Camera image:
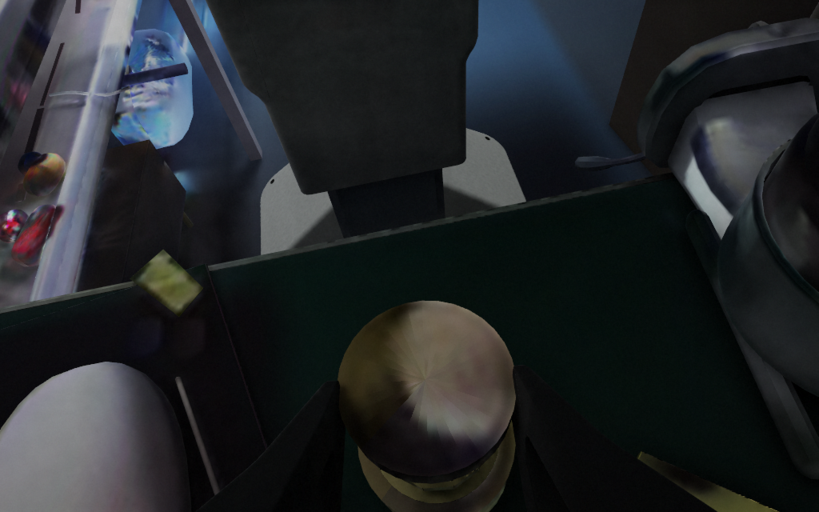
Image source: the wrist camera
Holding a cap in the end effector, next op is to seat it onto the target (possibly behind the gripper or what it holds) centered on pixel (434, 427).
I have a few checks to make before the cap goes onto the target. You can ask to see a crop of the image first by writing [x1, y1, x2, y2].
[360, 230, 640, 510]
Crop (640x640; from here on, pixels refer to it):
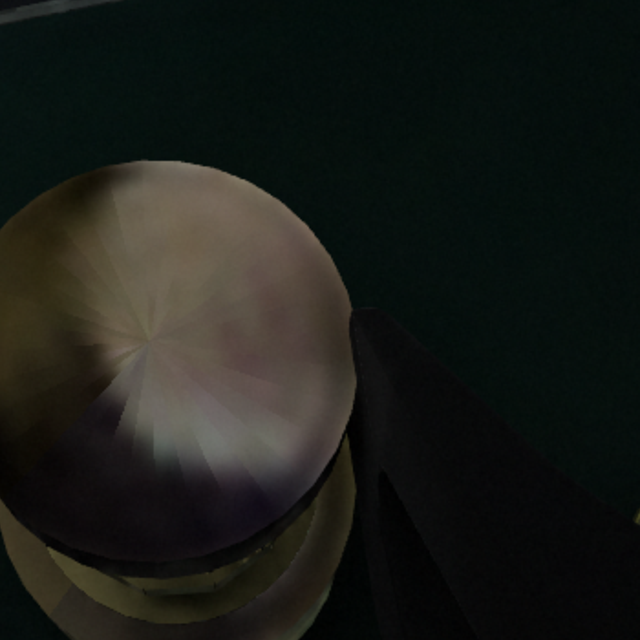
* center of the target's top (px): (169, 451)
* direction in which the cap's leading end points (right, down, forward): [0.10, 0.55, 0.83]
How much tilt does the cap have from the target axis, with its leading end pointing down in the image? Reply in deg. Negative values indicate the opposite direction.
0
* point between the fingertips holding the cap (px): (151, 374)
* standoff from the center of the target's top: 39.2 mm
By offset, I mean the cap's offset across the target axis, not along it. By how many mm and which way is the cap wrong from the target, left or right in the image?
0.8 mm right
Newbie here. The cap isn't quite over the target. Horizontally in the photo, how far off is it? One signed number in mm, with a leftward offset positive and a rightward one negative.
-0.8 mm
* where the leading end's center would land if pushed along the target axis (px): (176, 467)
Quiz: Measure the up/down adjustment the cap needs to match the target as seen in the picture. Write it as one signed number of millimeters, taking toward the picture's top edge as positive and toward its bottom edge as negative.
+2.1 mm
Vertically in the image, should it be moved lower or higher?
Higher
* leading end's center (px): (155, 369)
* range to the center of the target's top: 16.1 cm
